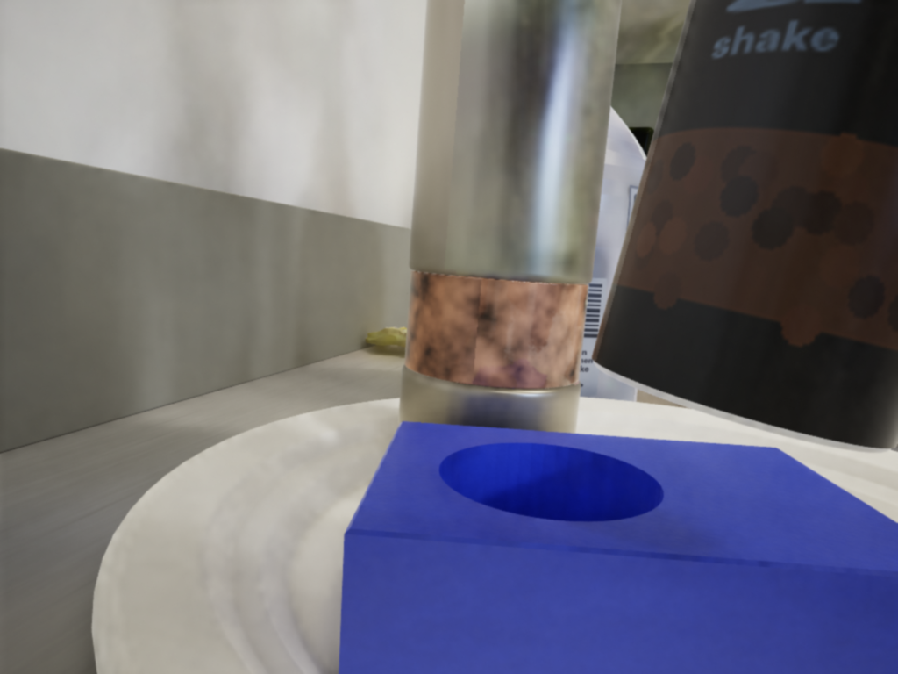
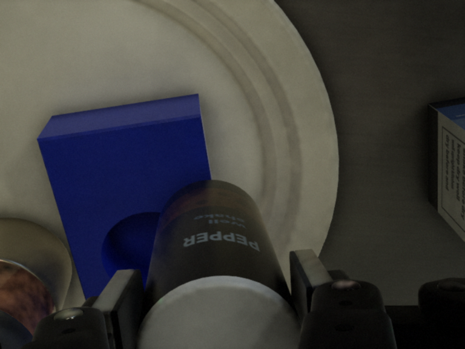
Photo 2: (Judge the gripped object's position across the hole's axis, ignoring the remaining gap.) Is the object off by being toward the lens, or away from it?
Toward the lens, 25.2 mm.
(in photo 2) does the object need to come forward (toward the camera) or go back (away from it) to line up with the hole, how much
back, 25.2 mm
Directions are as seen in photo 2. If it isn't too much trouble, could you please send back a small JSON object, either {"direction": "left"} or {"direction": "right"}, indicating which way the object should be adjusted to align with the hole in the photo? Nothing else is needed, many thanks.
{"direction": "left"}
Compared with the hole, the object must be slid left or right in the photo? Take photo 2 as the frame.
Left
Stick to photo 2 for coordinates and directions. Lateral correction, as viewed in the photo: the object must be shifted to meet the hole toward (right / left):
Left
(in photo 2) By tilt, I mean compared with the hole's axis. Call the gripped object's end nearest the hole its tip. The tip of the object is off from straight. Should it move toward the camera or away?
toward
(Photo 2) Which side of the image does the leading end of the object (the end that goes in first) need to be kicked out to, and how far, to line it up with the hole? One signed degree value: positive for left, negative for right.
2°
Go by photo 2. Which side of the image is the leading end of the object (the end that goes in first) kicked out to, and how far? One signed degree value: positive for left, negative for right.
-2°
